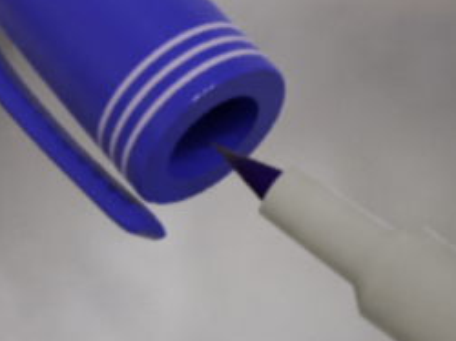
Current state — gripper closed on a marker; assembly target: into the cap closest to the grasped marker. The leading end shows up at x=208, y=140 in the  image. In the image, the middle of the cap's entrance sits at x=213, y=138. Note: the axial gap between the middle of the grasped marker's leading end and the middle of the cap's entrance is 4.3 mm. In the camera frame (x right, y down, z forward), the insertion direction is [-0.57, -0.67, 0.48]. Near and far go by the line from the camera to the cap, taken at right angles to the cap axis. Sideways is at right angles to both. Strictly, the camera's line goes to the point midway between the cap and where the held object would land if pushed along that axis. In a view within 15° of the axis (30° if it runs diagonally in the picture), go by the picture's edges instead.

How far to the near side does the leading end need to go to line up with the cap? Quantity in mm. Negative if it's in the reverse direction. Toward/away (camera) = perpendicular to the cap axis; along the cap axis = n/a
-9
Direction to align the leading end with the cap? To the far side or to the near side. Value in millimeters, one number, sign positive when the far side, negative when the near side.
+9
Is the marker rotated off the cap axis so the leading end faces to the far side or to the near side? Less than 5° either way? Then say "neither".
Near side
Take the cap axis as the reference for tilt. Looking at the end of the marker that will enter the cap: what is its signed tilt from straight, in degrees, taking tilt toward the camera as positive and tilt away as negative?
10°
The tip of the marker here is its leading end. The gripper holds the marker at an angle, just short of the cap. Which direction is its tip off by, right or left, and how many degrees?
Left, 12 degrees
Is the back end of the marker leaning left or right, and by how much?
Right, 12°
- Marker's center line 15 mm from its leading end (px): x=339, y=233
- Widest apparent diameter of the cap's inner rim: 113 px
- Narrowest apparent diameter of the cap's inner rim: 48 px
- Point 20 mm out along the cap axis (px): x=344, y=282
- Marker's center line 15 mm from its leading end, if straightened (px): x=310, y=253
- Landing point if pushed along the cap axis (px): x=180, y=109
